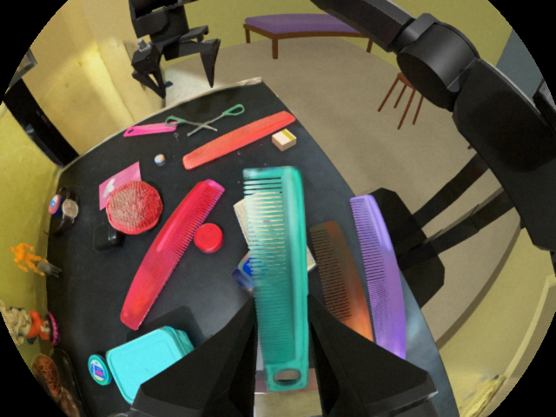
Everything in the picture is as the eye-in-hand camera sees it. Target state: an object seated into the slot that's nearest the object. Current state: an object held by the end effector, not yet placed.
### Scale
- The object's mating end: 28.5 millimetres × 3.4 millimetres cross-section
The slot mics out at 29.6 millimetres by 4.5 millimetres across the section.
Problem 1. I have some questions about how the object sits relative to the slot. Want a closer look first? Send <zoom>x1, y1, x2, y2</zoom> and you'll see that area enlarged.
<zoom>190, 177, 430, 417</zoom>
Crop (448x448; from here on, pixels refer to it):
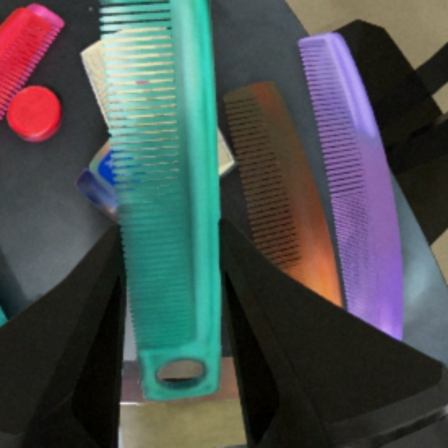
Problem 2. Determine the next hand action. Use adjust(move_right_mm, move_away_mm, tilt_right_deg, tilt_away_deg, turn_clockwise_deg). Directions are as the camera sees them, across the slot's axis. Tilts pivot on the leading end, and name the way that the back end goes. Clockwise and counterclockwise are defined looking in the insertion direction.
adjust(-4.1, 20.5, 3, 10, 5)
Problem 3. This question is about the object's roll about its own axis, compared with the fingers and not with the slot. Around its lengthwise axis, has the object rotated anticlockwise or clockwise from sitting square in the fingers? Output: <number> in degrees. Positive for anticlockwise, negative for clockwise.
6
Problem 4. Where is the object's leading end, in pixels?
[182, 395]
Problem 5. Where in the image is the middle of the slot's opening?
[172, 381]
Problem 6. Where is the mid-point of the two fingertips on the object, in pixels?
[170, 237]
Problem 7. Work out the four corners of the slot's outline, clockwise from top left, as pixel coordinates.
[138, 378], [206, 376], [207, 382], [137, 384]
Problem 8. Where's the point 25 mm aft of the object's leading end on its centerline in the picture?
[179, 356]
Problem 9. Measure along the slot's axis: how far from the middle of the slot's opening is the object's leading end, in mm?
10.0 mm
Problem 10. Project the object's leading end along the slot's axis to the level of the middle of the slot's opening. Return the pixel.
[182, 411]
